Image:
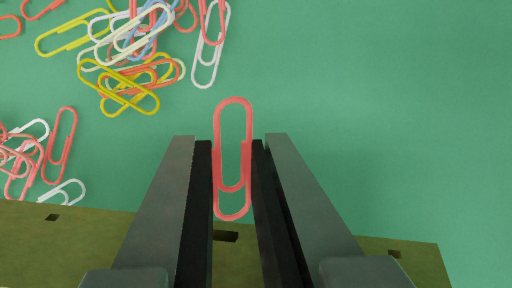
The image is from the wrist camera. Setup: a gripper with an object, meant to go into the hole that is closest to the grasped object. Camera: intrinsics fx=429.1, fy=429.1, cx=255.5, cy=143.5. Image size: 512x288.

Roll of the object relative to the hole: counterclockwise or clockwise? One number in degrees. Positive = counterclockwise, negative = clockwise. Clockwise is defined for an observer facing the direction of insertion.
29

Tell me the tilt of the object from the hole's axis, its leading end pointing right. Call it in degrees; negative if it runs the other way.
0

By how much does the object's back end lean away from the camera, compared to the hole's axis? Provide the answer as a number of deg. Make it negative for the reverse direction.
-5

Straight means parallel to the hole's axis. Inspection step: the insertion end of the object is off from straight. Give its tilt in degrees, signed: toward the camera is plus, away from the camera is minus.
-5°

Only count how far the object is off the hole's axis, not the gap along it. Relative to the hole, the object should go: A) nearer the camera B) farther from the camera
B

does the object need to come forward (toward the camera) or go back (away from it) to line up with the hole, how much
back, 3 mm

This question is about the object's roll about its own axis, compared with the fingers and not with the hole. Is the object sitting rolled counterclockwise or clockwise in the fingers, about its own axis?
counterclockwise
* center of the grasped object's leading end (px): (232, 219)
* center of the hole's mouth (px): (214, 234)
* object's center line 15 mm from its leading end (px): (231, 158)
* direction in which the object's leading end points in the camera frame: [-0.02, 0.85, 0.52]
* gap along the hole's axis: 6 mm
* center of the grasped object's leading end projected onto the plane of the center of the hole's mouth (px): (233, 242)
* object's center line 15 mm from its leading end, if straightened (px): (231, 154)
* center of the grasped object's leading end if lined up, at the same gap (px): (213, 212)
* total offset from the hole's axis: 5 mm
